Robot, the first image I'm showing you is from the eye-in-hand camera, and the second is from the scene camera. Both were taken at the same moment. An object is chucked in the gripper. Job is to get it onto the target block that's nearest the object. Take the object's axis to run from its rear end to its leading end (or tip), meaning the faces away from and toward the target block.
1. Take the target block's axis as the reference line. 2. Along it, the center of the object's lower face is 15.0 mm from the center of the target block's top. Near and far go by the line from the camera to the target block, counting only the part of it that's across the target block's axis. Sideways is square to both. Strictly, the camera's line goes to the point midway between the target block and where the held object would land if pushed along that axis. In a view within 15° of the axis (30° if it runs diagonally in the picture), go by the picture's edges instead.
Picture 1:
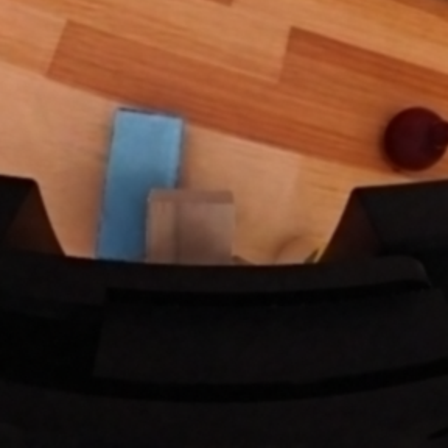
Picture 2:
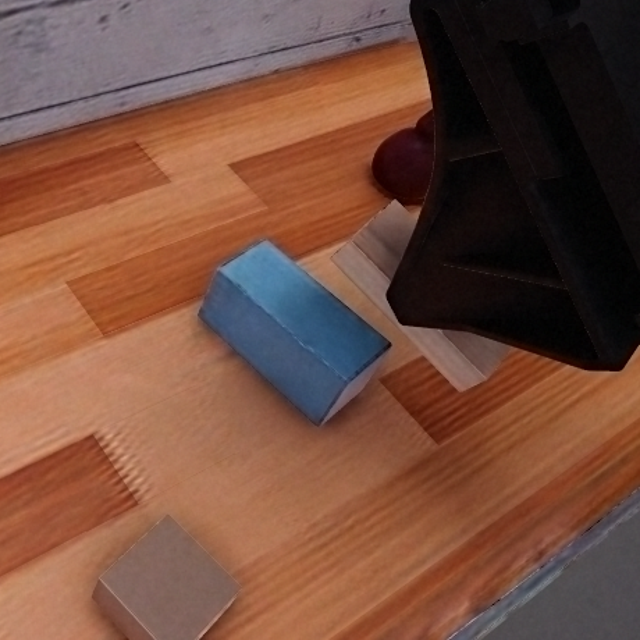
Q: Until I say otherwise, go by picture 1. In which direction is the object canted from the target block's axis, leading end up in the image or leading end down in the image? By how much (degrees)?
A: Up, 15°
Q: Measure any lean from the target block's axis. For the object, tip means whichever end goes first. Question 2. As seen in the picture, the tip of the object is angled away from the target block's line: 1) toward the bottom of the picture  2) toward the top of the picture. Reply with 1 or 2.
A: 2
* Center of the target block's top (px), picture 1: (140, 187)
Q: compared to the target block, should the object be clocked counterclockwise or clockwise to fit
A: clockwise
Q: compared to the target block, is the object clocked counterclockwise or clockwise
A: counterclockwise
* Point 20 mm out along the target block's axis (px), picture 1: (141, 189)
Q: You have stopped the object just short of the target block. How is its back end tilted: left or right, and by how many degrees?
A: Left, 8°
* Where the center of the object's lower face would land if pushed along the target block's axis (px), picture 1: (184, 260)
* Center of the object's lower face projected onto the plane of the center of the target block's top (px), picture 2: (396, 328)
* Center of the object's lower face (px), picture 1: (189, 267)
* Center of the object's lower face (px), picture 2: (414, 301)
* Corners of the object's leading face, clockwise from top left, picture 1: (151, 187), (233, 190), (223, 336), (149, 333)
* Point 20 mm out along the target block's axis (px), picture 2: (323, 266)
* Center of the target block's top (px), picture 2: (303, 304)
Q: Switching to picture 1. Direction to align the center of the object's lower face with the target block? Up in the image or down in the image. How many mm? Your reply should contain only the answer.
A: Up, 28.8 mm
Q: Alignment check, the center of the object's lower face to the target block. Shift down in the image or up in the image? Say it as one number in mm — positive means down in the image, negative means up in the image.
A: -28.8
